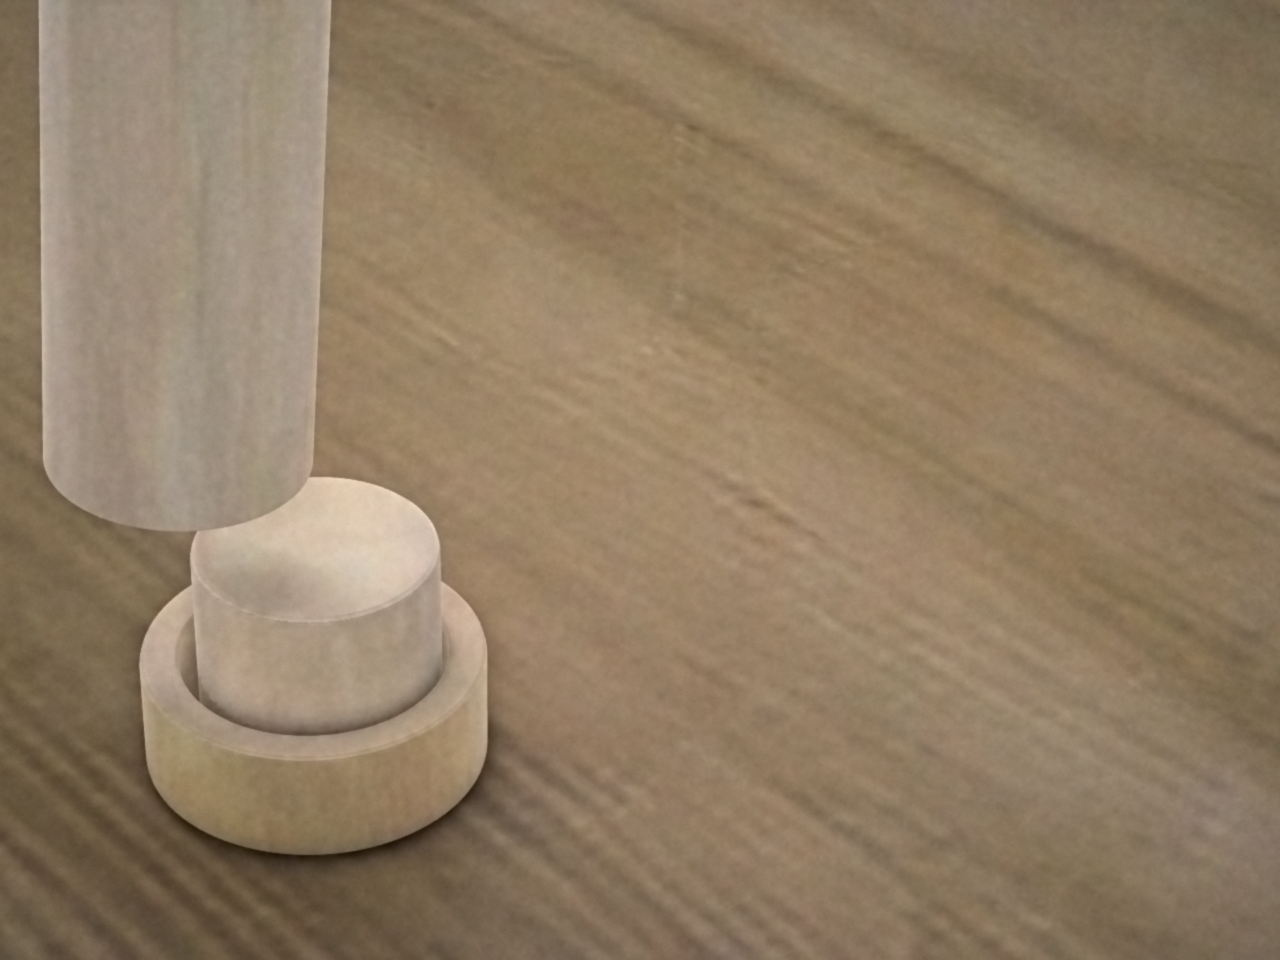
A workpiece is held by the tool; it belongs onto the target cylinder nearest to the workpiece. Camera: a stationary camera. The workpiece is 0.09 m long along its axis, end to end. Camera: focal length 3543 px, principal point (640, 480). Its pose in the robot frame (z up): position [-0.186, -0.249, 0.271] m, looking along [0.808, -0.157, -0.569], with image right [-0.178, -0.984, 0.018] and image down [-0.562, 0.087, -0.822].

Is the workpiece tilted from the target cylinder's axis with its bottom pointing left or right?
Left
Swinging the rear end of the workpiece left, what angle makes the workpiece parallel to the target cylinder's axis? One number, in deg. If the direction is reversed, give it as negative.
4
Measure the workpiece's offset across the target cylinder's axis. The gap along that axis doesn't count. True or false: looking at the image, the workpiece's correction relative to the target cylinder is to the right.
True
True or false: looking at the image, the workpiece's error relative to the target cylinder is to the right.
False
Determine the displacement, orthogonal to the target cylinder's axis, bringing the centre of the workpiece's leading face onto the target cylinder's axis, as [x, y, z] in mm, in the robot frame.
[7.3, -15.2, 0.0]
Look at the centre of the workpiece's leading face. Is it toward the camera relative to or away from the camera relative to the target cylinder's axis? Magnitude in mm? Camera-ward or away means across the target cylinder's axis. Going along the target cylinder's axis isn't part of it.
Toward, 8 mm
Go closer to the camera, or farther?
Farther.
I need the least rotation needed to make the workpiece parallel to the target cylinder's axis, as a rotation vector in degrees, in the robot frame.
[-4, -1, 0]
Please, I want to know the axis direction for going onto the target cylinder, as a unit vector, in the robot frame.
[0.00, 0.00, -1.00]
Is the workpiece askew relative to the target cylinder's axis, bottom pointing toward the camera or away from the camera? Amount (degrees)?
Toward, 1 degree
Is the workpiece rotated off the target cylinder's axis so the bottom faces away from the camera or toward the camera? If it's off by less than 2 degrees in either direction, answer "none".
none
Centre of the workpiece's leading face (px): (178, 458)
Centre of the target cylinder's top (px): (315, 544)
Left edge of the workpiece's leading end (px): (43, 458)
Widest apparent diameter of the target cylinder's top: 250 px
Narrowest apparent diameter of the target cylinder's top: 145 px
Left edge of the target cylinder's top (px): (188, 551)
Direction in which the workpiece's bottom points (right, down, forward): [-0.08, 0.84, 0.54]
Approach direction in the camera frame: [-0.02, 0.82, 0.57]
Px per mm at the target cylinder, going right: 8.7
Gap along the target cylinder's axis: 19 mm
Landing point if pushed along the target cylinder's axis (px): (187, 593)
